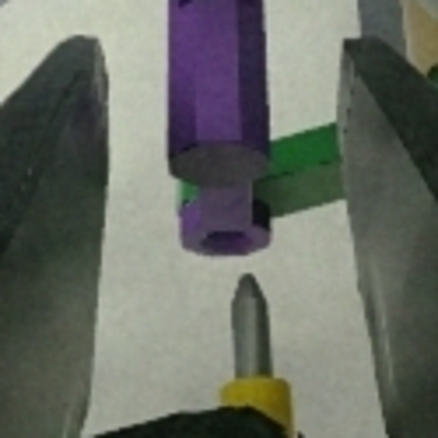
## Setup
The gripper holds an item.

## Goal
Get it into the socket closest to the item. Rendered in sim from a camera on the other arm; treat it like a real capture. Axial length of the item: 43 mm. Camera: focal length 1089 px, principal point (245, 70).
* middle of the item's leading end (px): (247, 274)
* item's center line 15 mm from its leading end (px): (252, 349)
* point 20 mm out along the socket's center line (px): (229, 340)
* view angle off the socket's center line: 68°
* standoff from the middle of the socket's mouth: 5.0 mm
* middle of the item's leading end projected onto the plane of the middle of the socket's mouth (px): (246, 251)
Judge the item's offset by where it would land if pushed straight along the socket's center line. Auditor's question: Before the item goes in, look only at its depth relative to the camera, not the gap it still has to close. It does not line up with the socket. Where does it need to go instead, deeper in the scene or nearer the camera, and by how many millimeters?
Nearer the camera, 6.0 mm
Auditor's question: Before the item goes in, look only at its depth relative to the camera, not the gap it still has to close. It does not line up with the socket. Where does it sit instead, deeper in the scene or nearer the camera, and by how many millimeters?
Deeper in the scene, 6.0 mm
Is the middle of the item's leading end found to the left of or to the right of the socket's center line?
right
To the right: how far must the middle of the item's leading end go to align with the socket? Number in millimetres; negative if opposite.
-3.9
